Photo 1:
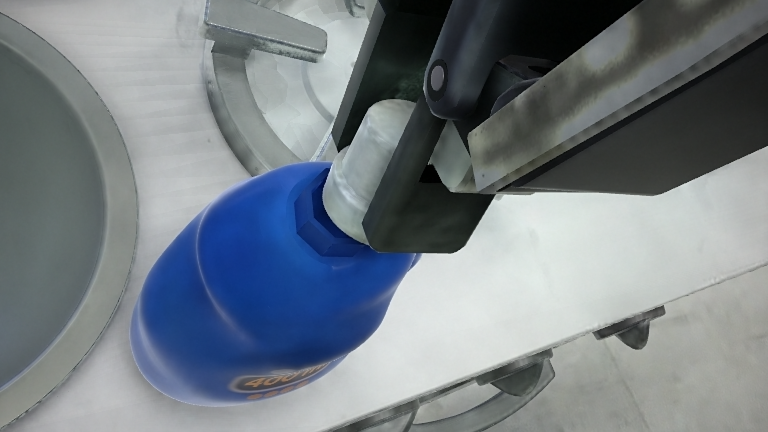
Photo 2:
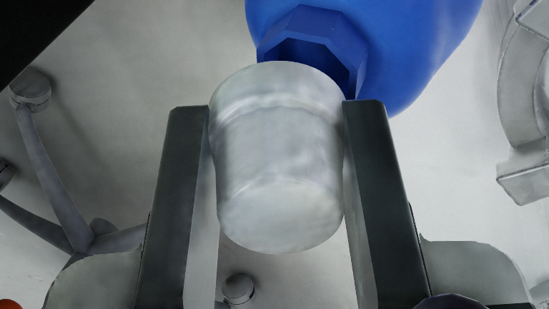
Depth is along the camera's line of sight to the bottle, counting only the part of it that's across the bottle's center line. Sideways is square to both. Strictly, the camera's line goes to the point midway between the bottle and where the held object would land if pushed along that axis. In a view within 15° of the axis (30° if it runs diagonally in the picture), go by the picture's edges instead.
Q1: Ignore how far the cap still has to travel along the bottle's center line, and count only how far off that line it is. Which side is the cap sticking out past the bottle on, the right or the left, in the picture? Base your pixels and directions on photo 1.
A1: right
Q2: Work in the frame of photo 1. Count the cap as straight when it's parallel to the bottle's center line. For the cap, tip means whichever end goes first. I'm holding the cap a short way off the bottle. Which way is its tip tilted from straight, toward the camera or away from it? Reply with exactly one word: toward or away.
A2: toward
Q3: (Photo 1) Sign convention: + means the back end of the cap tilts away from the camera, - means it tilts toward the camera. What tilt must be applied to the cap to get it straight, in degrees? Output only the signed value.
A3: -16
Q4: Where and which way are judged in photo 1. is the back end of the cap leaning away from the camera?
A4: yes
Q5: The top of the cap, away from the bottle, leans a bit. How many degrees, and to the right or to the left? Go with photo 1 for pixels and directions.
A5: 15° to the left
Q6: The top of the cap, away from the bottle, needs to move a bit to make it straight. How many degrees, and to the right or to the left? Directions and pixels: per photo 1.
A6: 15° to the right
